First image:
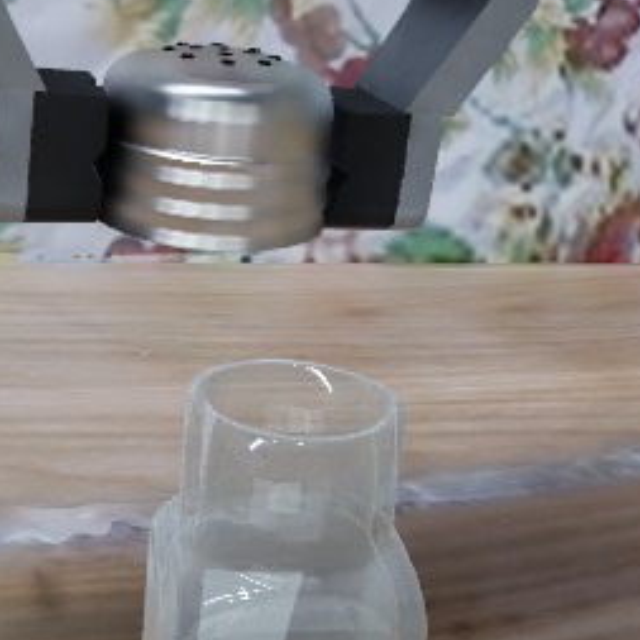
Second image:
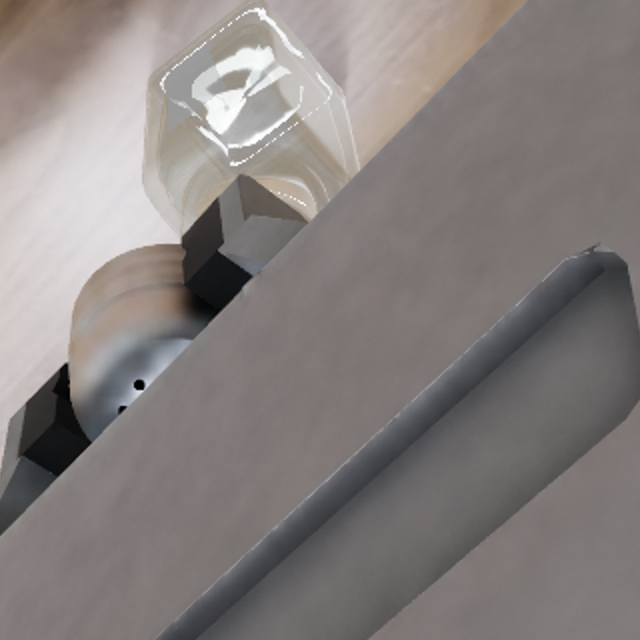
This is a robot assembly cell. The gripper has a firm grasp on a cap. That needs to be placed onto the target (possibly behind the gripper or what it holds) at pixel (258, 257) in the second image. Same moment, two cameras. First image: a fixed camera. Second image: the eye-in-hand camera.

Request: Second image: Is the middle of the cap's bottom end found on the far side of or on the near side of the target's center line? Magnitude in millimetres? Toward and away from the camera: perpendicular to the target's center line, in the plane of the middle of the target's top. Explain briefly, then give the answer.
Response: The second image: leading end at (167, 326), target at (258, 257)
The first image: leading end at (205, 210), target at (296, 398)
Let g be the gap along the axis, d the offset away from the second image's camera, and s the offset to the right in the second image
s ≈ -16.5 mm
In the second image it looks 10.5 mm out along the axis: 0.48 g + 0.87 d + 0.07 s = 10.5
In the first image it looks 24.1 mm out along the axis: 0.93 g - 0.33 d - 0.17 s = 24.1
Solving: g = 23.1 mm, d = 0.6 mm
=> 0.6 mm to the far side

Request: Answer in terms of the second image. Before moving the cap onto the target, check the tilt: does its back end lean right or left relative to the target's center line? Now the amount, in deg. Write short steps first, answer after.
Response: Leading end at (167, 326)
10 mm back along its center line: (168, 363)
If it were straight, that would be at (164, 360)
The difference has a component of 3.7 px right
At about 6.17 px/mm, that's 3.7 / 6.17 = 0.6 mm
Its back end leans asin(0.6 / 10) = 3° that way, so its leading end points left
=> 3° right

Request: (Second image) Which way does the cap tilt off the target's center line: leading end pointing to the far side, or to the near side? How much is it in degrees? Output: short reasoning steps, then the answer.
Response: If it were straight, the cap would be seen about 32° from end-on
It's seen about 36° from end-on
Its back end leans 36 - 32 = 4° to the far side, so its leading end points to the near side
=> 4° to the near side
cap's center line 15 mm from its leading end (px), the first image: (216, 103)
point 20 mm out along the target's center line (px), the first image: (310, 256)
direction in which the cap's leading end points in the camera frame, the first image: [-0.13, 0.94, 0.31]
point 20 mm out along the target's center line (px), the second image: (263, 314)
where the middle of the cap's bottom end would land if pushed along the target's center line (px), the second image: (172, 259)
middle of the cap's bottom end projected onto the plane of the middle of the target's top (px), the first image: (194, 368)
